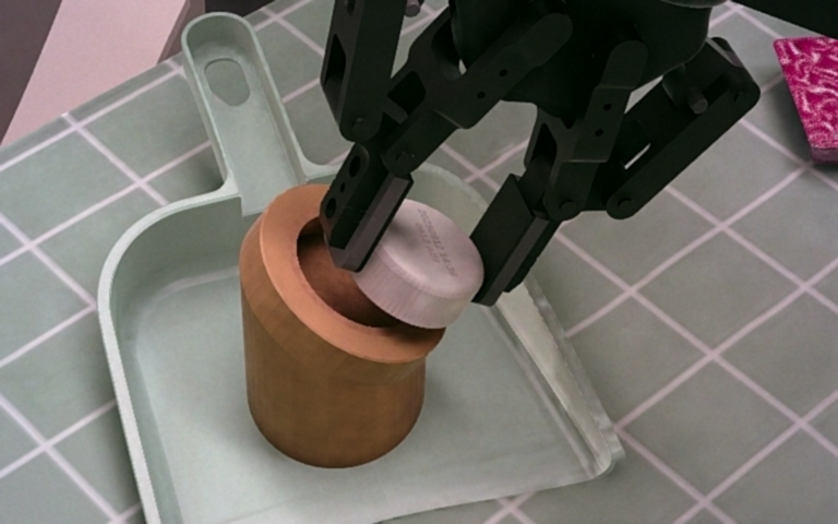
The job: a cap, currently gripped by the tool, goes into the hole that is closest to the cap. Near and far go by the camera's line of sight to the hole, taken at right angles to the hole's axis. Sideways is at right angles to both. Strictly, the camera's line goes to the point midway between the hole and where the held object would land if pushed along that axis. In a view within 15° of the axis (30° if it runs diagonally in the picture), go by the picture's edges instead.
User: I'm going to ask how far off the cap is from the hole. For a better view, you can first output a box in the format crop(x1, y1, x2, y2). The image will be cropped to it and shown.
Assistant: crop(260, 120, 580, 440)
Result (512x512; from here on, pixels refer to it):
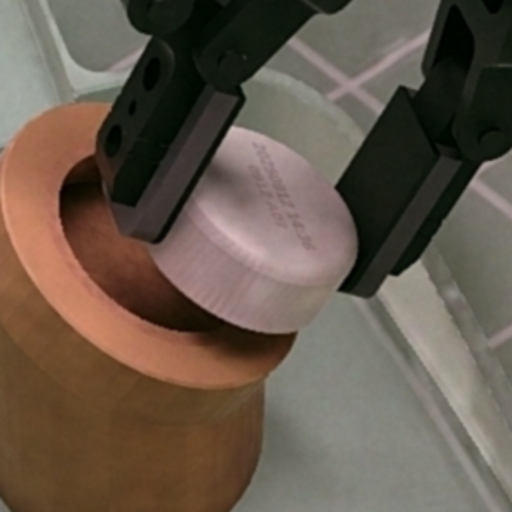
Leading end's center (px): [229, 254]
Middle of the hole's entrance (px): [155, 240]
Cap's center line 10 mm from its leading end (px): [254, 218]
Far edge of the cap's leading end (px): [267, 211]
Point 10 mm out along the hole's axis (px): [182, 210]
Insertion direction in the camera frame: [-0.52, 0.58, 0.62]
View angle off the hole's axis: 50.0°
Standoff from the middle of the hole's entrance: 6.2 mm
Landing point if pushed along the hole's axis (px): [212, 272]
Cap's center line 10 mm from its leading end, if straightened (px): [256, 224]
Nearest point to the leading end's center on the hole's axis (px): [172, 221]
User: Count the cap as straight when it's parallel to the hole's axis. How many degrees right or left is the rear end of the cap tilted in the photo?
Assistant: 5.3° left.
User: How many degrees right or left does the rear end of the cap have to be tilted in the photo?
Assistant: 5.3° right.
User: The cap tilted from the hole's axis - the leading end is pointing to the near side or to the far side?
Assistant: Near side
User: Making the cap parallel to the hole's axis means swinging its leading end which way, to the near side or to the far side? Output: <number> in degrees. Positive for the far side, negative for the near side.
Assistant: 6.3
